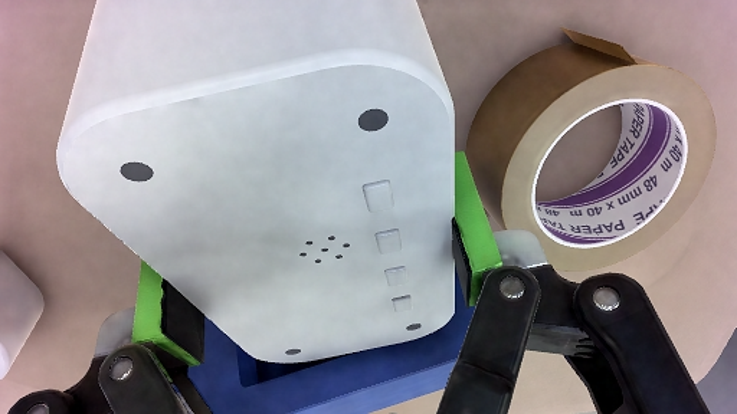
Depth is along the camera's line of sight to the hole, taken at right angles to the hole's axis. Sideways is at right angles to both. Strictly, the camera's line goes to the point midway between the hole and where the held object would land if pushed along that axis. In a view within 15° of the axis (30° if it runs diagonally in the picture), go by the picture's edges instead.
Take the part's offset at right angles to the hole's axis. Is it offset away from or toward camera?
Toward
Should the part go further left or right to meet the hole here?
left
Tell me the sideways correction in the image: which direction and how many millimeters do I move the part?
Left, 9.4 mm
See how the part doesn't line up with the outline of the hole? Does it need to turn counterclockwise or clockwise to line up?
counterclockwise
